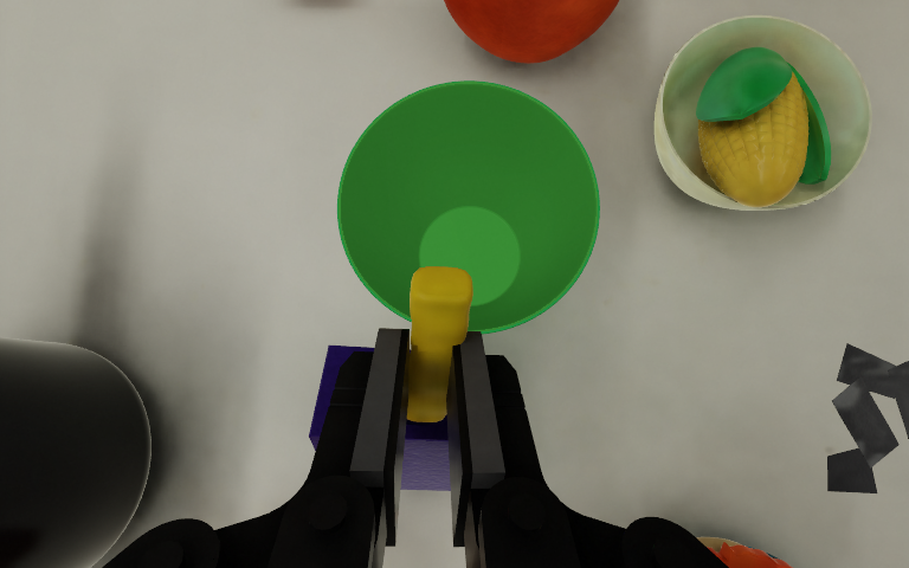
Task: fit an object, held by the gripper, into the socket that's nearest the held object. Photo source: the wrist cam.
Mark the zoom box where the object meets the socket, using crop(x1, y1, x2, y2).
crop(300, 290, 500, 490)
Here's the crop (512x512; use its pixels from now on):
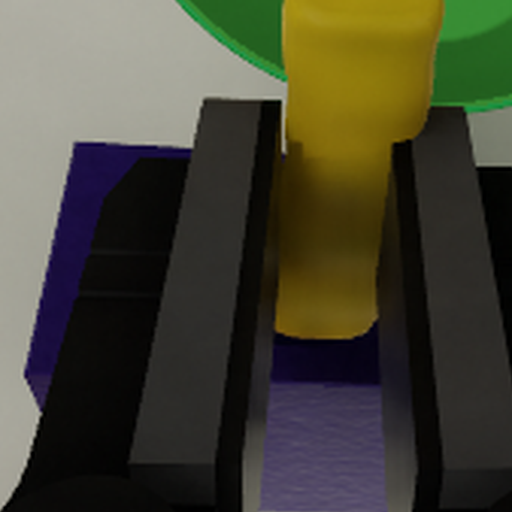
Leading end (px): x=319, y=303
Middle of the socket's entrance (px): x=298, y=298
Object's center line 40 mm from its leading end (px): x=351, y=75
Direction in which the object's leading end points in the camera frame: [-0.12, 0.68, 0.72]
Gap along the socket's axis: 0.3 cm
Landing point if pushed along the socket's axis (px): x=318, y=313
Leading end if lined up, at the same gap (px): x=299, y=288
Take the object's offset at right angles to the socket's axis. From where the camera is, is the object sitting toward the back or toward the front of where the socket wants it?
front
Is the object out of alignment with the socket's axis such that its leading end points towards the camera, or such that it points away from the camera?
Towards
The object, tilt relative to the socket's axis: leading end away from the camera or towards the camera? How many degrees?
Towards, 4 degrees
